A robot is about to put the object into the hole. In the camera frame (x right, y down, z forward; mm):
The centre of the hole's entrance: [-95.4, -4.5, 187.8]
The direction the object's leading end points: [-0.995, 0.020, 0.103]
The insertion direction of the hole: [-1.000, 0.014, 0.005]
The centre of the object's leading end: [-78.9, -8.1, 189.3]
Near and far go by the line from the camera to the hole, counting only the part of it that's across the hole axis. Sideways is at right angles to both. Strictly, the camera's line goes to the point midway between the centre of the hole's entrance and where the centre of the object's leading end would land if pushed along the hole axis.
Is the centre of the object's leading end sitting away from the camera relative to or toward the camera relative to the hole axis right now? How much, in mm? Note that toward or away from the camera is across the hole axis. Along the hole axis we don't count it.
2 mm away

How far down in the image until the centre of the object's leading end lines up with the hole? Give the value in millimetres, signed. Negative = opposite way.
3

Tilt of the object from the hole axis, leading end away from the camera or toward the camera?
Away

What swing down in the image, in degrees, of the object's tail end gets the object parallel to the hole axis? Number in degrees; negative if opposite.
1
